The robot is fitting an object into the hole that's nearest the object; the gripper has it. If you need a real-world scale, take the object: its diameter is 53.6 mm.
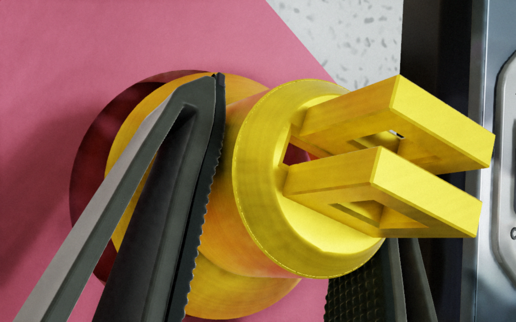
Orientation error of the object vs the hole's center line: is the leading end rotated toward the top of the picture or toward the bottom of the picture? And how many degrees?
8° down

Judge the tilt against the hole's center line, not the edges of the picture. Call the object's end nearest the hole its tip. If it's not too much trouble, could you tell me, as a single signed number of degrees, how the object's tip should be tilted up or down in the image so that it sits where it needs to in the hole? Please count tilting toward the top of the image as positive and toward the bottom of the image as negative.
+8°

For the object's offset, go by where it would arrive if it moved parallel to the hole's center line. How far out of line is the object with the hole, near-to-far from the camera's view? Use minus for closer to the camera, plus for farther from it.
+5 mm

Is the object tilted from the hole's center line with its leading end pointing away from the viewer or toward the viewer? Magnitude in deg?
2° away

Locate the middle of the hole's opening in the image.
[197, 193]

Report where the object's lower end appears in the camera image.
[227, 192]

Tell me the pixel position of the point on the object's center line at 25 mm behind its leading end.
[287, 182]

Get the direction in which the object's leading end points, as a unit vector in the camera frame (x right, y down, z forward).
[-0.48, 0.12, 0.87]

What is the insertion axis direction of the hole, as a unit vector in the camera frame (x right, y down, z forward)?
[-0.49, -0.02, 0.87]

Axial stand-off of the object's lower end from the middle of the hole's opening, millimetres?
5 mm

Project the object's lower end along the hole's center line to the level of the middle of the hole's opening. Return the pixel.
[218, 191]

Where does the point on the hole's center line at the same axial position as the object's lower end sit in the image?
[205, 195]
